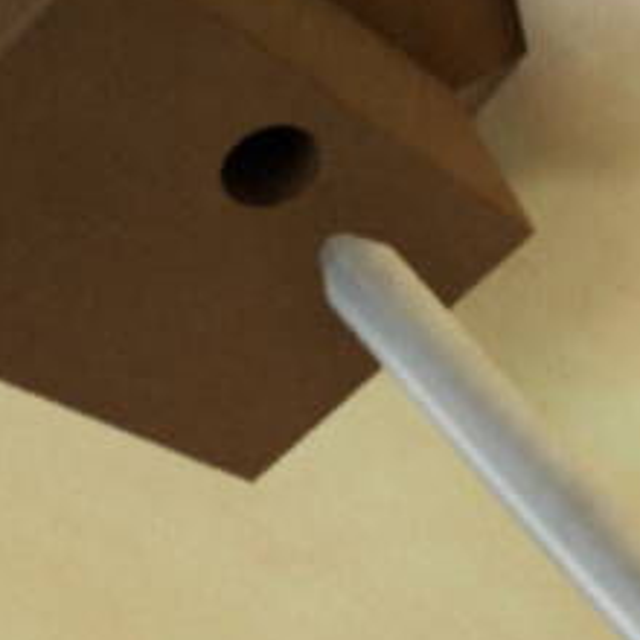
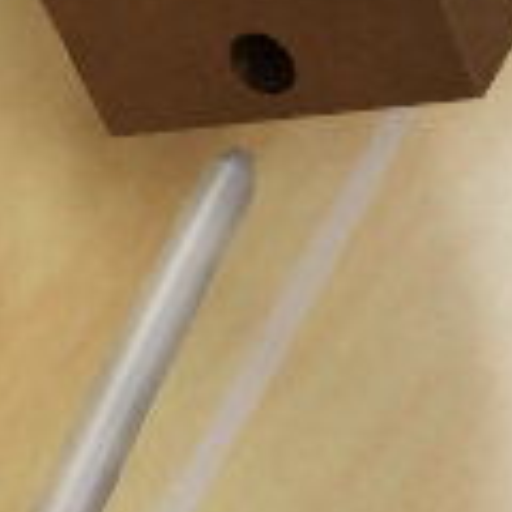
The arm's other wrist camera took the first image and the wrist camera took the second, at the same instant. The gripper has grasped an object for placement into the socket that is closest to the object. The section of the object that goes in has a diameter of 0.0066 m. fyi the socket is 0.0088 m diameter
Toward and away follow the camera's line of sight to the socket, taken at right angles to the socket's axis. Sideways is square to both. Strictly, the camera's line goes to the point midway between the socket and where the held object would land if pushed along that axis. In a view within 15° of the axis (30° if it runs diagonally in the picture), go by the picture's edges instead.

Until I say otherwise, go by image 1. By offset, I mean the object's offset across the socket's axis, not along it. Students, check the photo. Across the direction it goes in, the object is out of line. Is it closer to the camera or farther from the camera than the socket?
Closer

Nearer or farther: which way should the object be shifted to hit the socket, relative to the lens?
Farther

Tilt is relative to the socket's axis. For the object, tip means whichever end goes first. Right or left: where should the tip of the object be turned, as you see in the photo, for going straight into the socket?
right

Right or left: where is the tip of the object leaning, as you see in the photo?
left

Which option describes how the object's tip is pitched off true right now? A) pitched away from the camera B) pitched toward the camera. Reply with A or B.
A

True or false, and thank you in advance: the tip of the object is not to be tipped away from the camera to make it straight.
True
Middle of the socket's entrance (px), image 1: x=272, y=167
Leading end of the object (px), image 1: x=338, y=248
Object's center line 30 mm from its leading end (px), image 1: x=543, y=494
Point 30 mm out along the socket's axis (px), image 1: x=406, y=431
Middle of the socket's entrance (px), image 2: x=262, y=64
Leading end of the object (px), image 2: x=242, y=156
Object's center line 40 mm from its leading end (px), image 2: x=87, y=447
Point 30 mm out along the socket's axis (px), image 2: x=144, y=219
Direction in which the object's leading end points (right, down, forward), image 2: [0.42, -0.72, 0.55]
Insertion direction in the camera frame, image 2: [0.47, -0.59, 0.65]
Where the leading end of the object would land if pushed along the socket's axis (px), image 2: x=294, y=84
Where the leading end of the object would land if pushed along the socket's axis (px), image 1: x=273, y=124
